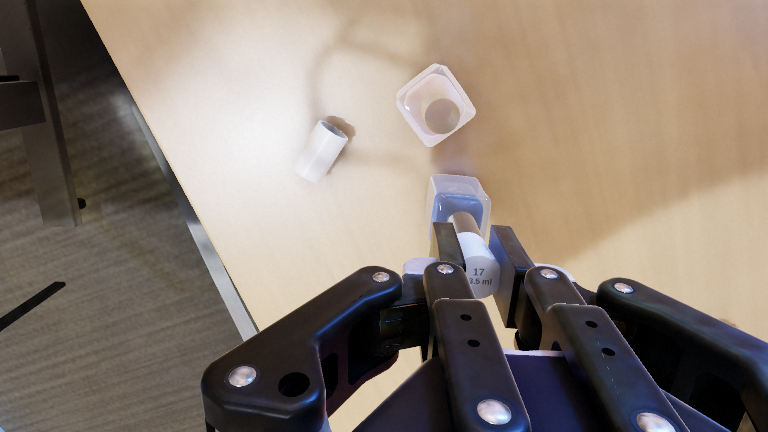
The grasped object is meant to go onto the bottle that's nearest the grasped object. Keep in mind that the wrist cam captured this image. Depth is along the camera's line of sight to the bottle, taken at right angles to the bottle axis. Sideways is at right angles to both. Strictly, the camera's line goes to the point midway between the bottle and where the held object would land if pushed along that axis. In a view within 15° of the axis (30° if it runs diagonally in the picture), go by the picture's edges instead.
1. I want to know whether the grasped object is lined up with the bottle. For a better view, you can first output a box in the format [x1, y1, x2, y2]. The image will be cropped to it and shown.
[420, 200, 530, 310]
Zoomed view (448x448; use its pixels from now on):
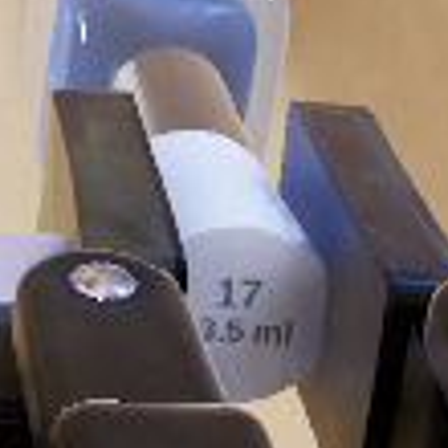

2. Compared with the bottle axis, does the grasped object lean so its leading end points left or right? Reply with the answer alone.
left

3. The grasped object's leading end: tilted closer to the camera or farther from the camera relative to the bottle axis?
farther

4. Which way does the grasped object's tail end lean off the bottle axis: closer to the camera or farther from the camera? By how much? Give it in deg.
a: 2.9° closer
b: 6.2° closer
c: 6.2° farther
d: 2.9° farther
b

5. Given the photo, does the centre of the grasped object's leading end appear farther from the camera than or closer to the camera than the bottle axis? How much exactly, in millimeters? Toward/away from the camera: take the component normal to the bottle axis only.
0 mm
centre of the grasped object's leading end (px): [187, 213]
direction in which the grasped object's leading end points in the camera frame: [0.03, -0.23, 0.97]
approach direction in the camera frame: [0.03, -0.34, 0.94]
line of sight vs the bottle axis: 25.7°
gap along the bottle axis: 3 mm
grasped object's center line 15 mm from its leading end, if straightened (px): [211, 283]
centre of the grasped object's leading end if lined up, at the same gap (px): [205, 205]
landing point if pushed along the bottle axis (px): [182, 199]
